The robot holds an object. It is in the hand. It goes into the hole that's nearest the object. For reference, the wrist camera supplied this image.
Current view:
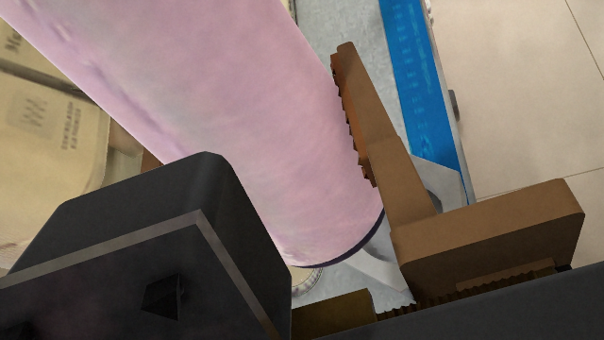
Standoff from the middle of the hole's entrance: 110 mm
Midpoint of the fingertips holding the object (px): (255, 100)
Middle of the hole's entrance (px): (395, 215)
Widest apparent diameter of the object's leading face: 142 px
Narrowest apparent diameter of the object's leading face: 118 px
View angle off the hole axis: 19°
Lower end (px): (319, 200)
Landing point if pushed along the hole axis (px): (393, 258)

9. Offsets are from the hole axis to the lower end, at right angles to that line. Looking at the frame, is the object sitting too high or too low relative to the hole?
Too low

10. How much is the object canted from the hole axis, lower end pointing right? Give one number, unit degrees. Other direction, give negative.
1
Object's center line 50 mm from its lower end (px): (244, 113)

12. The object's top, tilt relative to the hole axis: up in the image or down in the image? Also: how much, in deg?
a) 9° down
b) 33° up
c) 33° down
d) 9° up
d

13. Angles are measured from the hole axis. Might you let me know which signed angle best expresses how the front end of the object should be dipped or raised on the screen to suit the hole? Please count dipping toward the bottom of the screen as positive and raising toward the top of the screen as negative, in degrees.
-9°
